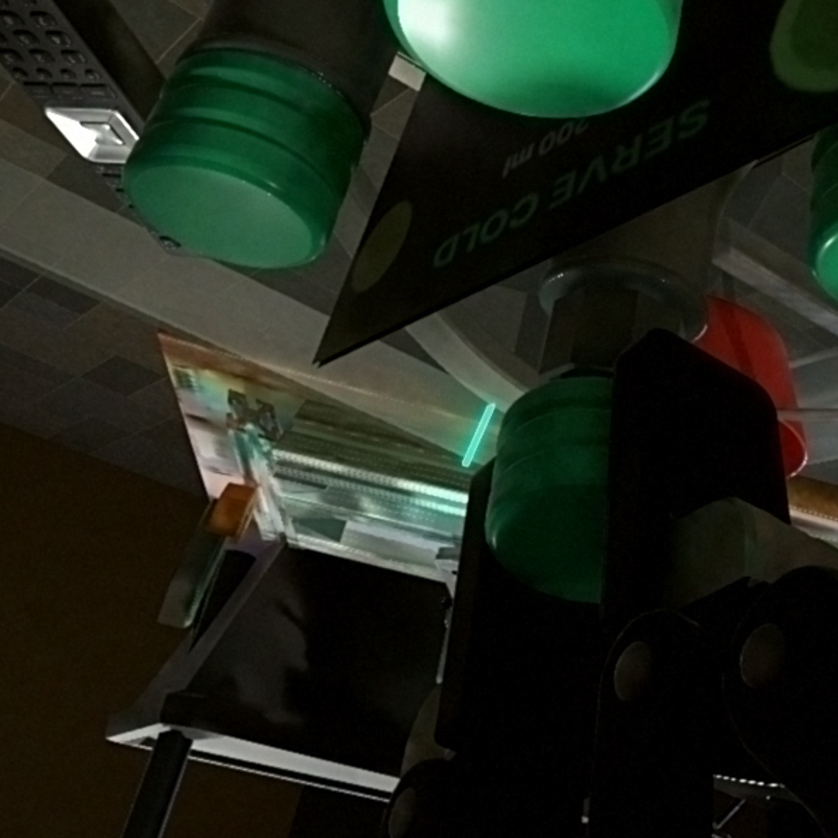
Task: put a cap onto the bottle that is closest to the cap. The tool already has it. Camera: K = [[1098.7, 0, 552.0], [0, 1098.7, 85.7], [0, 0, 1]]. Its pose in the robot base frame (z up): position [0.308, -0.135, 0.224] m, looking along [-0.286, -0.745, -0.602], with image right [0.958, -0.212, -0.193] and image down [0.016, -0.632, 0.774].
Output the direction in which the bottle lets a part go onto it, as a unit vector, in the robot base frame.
[0.00, 0.00, -1.00]
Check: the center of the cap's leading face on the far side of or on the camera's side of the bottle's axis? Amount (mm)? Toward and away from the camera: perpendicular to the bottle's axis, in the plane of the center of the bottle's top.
camera's side, 9 mm
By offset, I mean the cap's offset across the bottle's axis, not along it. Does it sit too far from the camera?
No.
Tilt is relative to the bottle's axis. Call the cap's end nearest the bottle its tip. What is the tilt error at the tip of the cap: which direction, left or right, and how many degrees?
Left, 4.8°
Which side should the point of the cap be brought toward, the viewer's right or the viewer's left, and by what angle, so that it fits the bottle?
The viewer's right, 4.8°
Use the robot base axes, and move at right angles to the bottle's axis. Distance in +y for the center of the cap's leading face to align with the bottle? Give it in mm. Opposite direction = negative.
-9
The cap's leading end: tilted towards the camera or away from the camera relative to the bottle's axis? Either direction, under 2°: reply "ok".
away
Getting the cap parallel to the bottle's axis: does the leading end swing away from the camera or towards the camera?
towards
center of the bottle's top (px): x=606, y=395
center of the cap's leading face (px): x=597, y=439
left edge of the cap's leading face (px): x=499, y=426
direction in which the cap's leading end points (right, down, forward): [0.09, -0.58, 0.81]
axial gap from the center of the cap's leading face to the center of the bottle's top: 10 mm
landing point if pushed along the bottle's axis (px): x=609, y=367
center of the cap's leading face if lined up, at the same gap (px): x=594, y=464
